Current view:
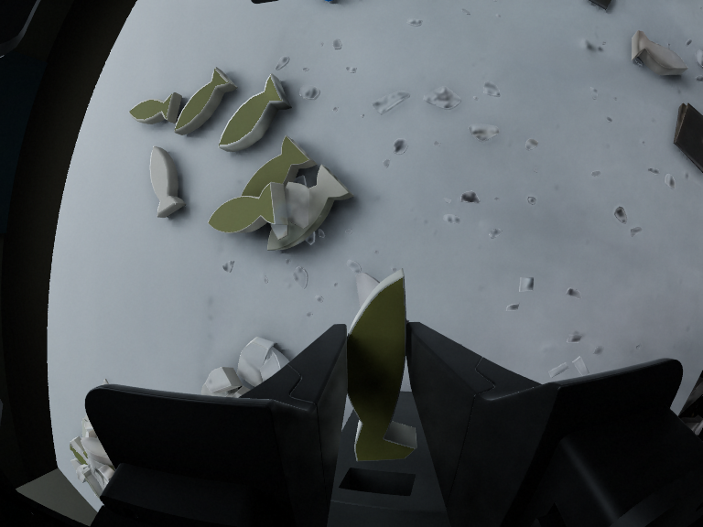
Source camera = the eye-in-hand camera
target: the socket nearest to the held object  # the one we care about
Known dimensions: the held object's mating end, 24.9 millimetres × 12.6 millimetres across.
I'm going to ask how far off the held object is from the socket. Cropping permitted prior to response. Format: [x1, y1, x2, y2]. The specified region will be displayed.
[140, 147, 520, 527]
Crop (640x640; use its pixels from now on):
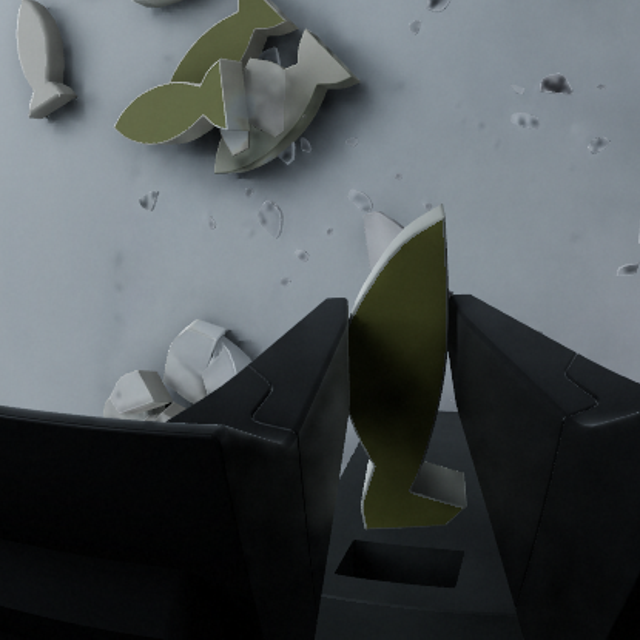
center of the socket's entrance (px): [401, 563]
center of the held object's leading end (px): [406, 512]
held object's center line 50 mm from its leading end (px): [410, 278]
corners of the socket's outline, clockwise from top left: [350, 539], [464, 550], [459, 588], [334, 574]
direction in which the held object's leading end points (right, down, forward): [0.01, 1.00, 0.08]
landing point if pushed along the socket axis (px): [403, 564]
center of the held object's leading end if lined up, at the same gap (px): [403, 511]
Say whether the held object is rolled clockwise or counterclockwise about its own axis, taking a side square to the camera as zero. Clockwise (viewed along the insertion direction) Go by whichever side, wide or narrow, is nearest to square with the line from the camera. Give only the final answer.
counterclockwise
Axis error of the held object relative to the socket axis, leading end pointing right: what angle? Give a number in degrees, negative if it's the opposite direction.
1
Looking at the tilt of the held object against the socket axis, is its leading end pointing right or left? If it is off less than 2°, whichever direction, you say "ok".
ok
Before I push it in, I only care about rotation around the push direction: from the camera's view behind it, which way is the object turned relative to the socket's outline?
Counterclockwise
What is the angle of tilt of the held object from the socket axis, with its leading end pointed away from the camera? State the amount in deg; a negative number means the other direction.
2
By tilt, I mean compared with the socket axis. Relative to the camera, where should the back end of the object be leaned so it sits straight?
Away from the camera
